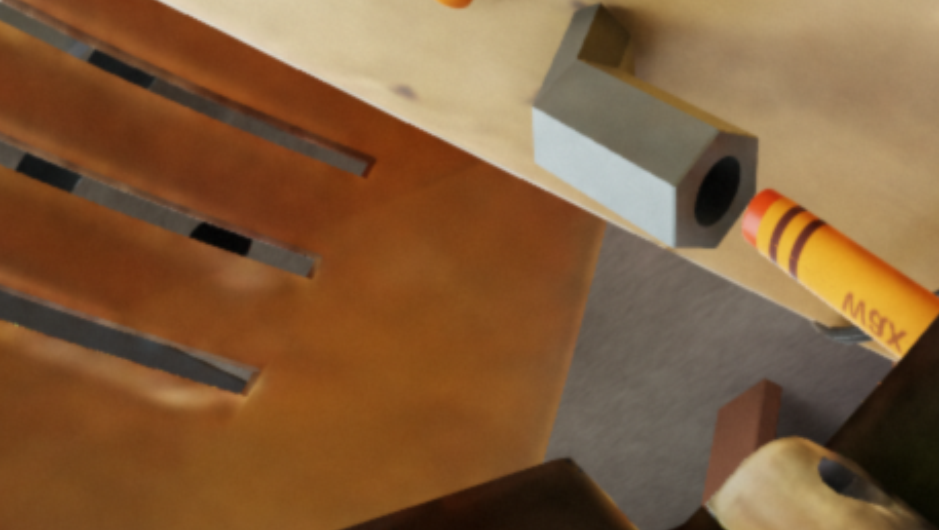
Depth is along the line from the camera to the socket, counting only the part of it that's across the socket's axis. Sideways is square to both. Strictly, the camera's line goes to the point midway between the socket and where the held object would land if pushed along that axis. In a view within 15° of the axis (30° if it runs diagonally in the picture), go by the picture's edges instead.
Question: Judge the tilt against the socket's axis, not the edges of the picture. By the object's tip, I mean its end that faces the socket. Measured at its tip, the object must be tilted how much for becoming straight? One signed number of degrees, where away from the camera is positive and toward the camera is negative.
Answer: -12.1°
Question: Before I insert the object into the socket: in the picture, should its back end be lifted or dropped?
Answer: Lifted
